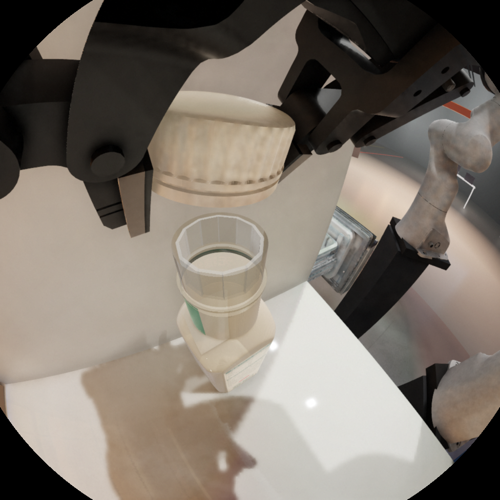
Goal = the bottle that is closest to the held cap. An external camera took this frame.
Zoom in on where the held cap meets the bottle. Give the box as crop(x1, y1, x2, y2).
crop(80, 60, 370, 350)
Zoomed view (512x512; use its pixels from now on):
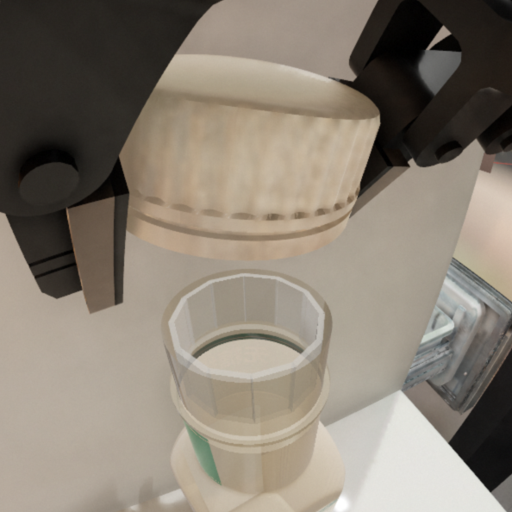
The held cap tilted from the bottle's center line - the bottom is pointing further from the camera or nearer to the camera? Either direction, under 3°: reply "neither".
Further
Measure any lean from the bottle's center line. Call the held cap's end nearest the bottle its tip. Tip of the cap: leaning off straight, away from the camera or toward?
Away
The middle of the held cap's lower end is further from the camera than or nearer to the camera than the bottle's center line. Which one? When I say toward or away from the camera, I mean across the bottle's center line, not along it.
Nearer
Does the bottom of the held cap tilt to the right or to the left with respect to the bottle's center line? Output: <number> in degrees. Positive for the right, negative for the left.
-9
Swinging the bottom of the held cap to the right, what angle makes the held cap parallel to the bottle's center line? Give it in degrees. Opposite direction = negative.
+9
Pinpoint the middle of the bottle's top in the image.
[246, 317]
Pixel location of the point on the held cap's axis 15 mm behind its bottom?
[242, 99]
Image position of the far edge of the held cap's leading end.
[231, 142]
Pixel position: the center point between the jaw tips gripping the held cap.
[199, 224]
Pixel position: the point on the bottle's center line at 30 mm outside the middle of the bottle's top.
[243, 188]
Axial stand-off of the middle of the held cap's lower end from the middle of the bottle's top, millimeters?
32.0 mm
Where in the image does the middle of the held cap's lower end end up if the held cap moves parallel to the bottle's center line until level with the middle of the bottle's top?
[235, 327]
